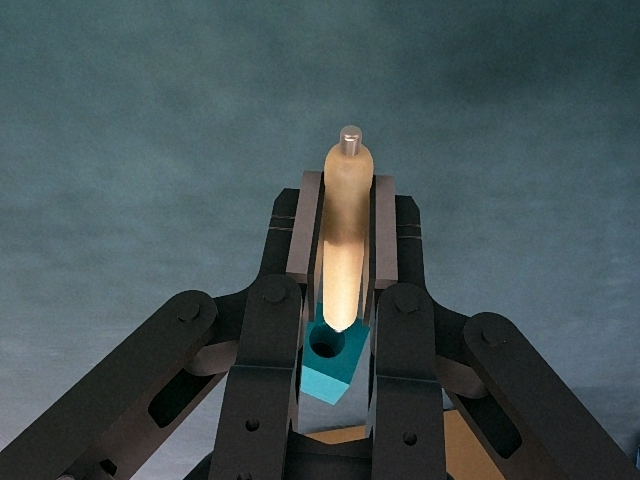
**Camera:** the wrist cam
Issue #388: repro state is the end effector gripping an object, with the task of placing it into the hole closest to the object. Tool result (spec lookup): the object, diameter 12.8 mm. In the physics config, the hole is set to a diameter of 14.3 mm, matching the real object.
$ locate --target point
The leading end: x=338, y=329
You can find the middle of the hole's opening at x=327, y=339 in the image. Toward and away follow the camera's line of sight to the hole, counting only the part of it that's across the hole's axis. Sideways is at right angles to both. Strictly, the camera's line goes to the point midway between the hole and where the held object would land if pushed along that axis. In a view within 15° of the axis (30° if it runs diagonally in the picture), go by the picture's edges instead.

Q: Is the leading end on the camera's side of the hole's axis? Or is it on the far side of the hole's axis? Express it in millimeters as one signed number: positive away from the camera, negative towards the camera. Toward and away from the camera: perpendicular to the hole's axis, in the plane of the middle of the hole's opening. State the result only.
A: 5.2
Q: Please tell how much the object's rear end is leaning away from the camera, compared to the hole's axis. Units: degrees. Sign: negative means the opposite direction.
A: 11
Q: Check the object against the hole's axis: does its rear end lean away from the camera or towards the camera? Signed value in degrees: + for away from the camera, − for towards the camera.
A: 11
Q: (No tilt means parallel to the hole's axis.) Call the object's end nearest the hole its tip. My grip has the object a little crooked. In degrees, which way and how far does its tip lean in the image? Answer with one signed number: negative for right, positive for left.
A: -9°
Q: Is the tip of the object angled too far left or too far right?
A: Too far right
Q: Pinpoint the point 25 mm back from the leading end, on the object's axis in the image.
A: x=340, y=295
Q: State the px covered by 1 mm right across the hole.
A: 2.5
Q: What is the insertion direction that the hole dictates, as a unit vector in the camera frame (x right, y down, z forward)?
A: [-0.09, 0.43, 0.90]
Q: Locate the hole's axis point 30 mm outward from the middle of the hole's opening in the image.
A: x=335, y=317
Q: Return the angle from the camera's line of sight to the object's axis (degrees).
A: 29
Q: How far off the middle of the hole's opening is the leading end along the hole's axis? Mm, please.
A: 1.9 mm
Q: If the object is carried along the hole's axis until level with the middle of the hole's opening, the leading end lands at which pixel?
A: x=338, y=330
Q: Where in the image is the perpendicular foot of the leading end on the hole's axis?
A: x=327, y=338
